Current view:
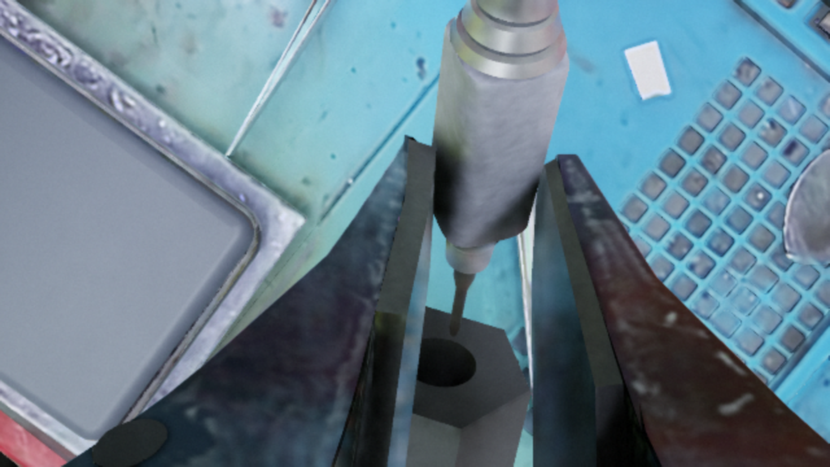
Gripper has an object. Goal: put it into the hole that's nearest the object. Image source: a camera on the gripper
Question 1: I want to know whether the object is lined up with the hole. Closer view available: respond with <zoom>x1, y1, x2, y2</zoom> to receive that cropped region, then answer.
<zoom>240, 117, 590, 467</zoom>
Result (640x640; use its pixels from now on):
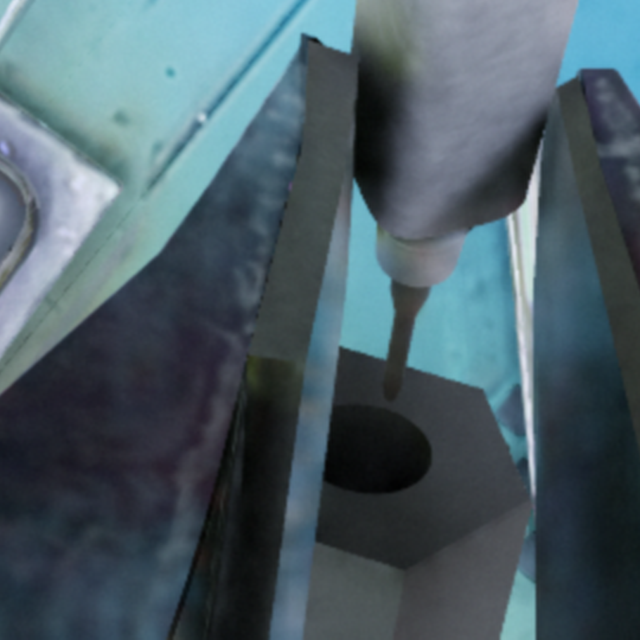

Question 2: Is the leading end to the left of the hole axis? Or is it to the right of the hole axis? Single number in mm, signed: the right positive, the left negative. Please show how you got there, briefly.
Leading end at (389, 399), hole at (364, 447)
Gap along the axis ≈ 7.2 mm
Pushed straight in, it lands at (380, 453)
Its miss has a component of 16.3 px to the right
Scale that way ≈ 9.63 px/mm
Offset = 16.3 / 9.63 = 1.7 mm
Answer: 1.7

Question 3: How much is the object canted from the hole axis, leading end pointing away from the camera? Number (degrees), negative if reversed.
21

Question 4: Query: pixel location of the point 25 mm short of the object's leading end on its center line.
(415, 258)

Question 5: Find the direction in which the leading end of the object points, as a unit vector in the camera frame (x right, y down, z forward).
[-0.06, 0.60, 0.80]

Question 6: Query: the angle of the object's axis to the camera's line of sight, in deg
31

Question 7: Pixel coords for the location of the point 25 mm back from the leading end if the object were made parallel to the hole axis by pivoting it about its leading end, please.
(425, 190)

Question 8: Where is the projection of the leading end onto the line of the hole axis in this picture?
(373, 393)
